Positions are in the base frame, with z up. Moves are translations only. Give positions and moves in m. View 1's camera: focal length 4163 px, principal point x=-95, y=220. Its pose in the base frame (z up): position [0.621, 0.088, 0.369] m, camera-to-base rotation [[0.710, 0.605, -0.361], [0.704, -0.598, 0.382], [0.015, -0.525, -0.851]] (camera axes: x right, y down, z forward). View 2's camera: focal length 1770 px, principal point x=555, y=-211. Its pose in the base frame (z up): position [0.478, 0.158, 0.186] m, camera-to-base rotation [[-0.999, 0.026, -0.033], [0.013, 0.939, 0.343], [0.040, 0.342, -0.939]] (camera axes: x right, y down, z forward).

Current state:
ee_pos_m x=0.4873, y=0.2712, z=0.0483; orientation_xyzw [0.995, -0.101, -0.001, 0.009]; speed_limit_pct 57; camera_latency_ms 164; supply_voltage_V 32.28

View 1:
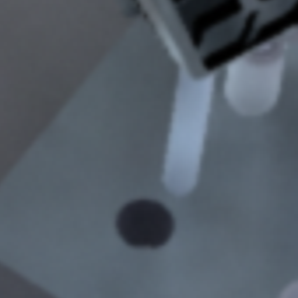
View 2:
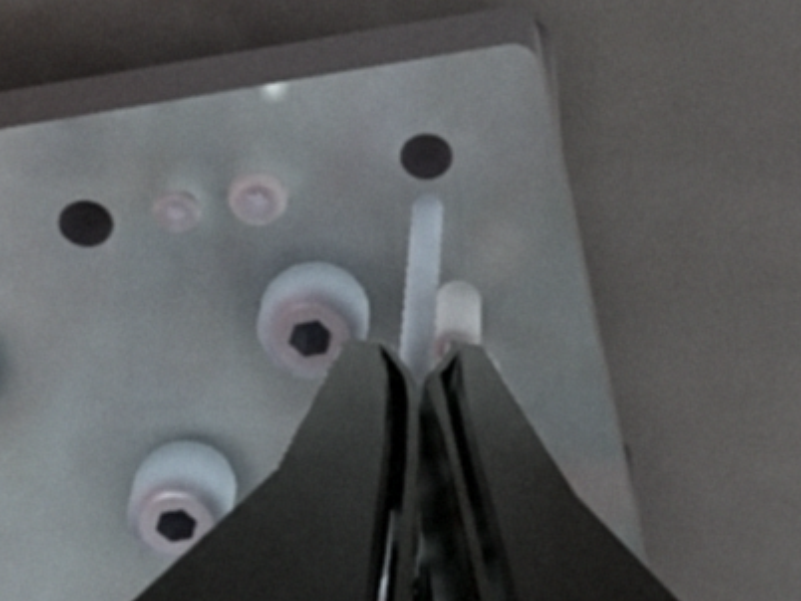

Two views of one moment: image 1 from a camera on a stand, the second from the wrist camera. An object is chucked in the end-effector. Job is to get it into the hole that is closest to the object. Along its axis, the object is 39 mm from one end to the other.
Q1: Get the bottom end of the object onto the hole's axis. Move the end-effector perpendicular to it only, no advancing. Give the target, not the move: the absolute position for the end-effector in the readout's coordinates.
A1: x=0.4873, y=0.2663, z=0.0483
